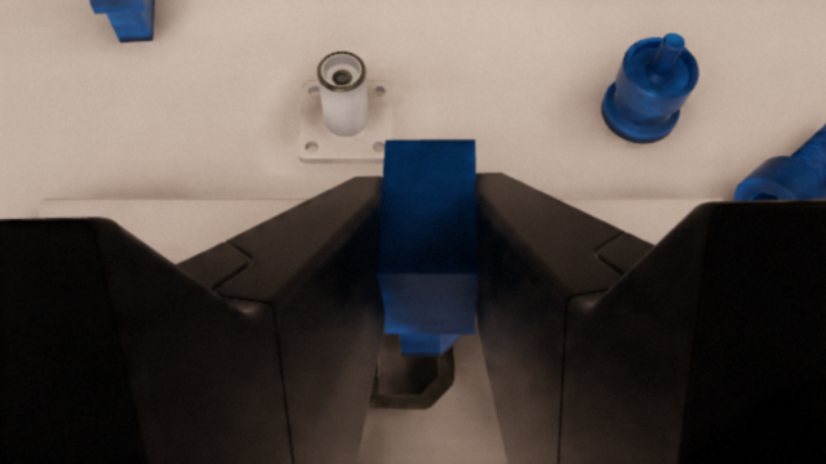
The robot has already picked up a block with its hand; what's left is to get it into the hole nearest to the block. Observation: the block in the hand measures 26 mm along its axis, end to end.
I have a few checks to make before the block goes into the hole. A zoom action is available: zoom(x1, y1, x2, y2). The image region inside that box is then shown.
zoom(310, 184, 590, 464)
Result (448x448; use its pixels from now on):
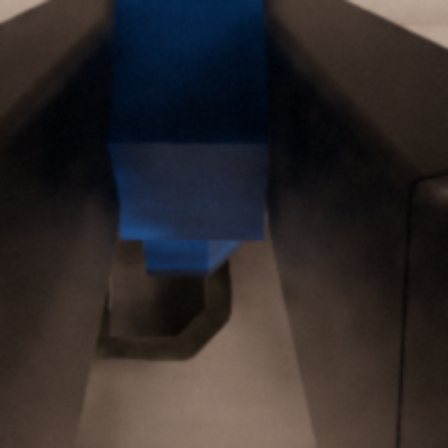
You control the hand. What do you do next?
Swing the block's upper end 4.8 degrees to the right and 9.5 degrees toward the viewer, pivoting on its bottom. Move the block 3.2 mm to the left and 3.3 mm toward the viewer. Then push it straight in.
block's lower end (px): (197, 191)
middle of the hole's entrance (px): (159, 243)
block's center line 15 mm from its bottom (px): (192, 103)
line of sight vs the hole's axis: 17.6 degrees
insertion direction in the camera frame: [-0.02, 0.42, 0.91]
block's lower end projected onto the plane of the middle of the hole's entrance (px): (194, 214)
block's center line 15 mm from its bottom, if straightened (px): (205, 130)
